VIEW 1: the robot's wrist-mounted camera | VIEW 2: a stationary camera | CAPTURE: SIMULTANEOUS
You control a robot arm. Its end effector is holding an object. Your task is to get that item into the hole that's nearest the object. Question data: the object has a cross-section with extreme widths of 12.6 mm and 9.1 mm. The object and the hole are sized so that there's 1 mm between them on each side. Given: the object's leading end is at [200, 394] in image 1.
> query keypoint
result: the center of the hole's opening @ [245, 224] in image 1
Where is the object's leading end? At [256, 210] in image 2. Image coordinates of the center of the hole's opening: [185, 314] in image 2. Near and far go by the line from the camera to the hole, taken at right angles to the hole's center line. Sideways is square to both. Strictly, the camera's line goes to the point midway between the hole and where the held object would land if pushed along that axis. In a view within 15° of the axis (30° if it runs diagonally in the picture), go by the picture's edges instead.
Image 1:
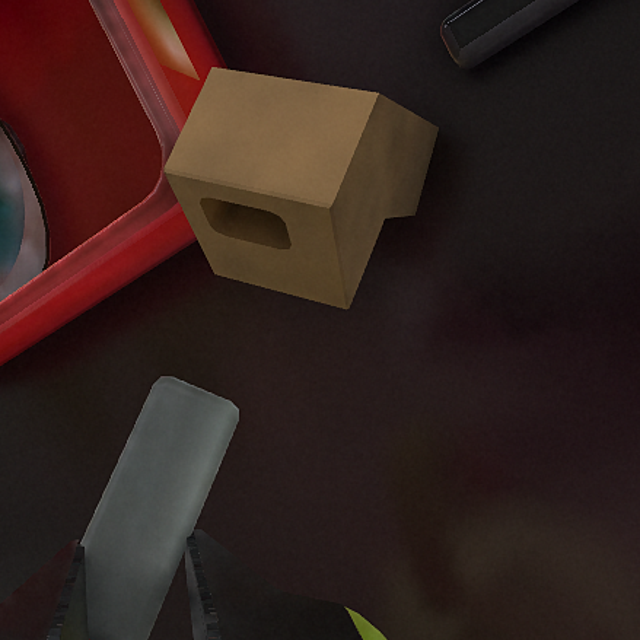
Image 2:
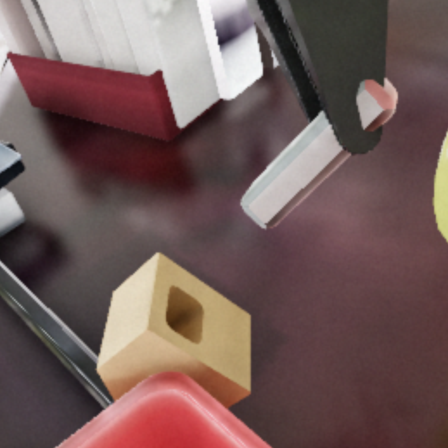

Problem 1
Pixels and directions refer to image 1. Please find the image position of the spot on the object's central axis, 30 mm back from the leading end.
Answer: [111, 598]
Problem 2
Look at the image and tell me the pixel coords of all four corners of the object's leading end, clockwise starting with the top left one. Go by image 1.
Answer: [161, 367], [244, 402], [236, 418], [159, 386]
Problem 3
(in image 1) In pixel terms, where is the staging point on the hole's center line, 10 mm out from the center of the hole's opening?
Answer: [221, 278]
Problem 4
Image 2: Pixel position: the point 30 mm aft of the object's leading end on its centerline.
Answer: [360, 108]
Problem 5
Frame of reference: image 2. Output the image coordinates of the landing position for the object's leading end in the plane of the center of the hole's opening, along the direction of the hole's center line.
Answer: [169, 283]
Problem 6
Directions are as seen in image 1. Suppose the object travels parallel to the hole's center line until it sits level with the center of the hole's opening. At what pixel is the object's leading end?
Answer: [278, 213]
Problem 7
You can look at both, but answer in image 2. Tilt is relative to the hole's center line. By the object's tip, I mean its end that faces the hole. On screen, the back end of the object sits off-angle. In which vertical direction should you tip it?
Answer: Down
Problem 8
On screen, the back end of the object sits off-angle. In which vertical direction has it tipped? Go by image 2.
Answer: Up
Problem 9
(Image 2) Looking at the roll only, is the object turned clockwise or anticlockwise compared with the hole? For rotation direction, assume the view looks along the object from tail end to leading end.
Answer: Clockwise
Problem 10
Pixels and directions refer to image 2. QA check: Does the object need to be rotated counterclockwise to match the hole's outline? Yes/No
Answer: Yes
